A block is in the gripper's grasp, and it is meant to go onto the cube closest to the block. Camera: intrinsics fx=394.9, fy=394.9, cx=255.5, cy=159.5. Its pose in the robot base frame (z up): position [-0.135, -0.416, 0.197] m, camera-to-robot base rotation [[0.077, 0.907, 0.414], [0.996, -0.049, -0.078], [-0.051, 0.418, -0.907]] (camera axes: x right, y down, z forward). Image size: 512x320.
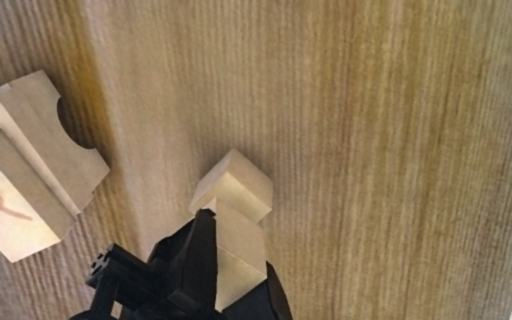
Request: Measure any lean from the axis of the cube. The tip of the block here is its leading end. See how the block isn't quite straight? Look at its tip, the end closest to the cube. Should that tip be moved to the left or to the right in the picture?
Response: Right

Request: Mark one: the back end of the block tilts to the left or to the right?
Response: right

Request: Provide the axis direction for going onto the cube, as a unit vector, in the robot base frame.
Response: [0.00, 0.00, -1.00]

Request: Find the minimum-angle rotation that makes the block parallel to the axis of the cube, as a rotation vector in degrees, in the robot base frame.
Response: [6, -8, 0]

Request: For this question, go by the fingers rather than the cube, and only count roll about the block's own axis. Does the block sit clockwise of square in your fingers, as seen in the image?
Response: No

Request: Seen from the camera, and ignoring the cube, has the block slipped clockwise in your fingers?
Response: No

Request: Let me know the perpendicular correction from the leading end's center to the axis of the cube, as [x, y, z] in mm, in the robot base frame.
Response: [-3.2, 3.8, 0.0]

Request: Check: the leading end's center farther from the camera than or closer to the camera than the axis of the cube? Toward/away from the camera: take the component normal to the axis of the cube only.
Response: Farther

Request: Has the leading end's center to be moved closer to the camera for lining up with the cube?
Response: Yes

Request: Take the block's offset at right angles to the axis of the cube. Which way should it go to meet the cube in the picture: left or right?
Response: Right

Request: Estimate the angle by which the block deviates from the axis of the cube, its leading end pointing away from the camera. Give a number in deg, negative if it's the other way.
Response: -6

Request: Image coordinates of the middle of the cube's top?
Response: (229, 210)

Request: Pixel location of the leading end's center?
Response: (219, 230)

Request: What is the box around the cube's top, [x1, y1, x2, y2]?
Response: [186, 171, 273, 245]

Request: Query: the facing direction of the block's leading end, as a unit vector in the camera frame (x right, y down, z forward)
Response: [-0.06, -0.53, 0.85]

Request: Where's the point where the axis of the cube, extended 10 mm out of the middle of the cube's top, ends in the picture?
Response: (227, 221)

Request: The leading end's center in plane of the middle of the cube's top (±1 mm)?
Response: No

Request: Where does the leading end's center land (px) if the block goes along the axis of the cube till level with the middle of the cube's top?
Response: (222, 215)
